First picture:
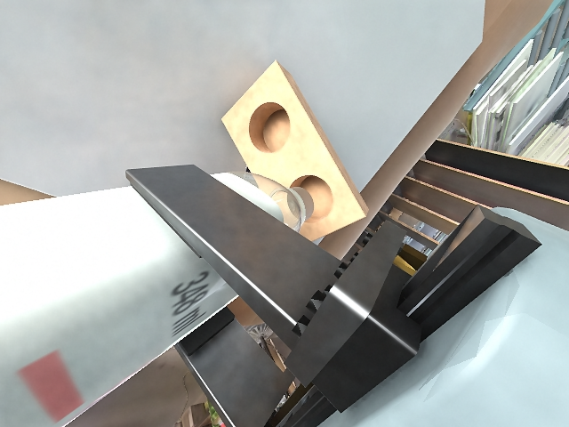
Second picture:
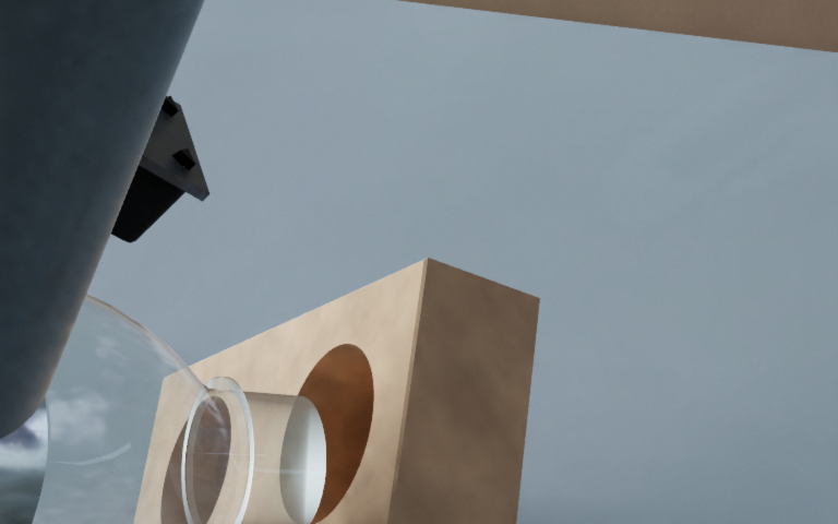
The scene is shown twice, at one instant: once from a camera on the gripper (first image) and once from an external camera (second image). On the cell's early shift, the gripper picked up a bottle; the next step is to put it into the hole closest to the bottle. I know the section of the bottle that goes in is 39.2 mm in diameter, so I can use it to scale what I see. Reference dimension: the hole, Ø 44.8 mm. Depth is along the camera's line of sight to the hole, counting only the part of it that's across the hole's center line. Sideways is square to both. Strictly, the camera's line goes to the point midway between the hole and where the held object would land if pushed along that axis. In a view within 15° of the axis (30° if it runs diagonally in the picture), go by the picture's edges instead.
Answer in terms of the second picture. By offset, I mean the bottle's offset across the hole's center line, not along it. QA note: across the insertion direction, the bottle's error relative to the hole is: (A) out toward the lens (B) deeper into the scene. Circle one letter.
A

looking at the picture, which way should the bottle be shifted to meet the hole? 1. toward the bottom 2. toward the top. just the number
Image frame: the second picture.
2

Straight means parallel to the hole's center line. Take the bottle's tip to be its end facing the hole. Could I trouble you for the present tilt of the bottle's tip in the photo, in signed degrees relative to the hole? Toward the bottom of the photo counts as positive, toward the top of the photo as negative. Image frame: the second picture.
-11°

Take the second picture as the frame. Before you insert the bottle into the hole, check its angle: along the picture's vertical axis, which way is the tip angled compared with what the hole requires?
Up
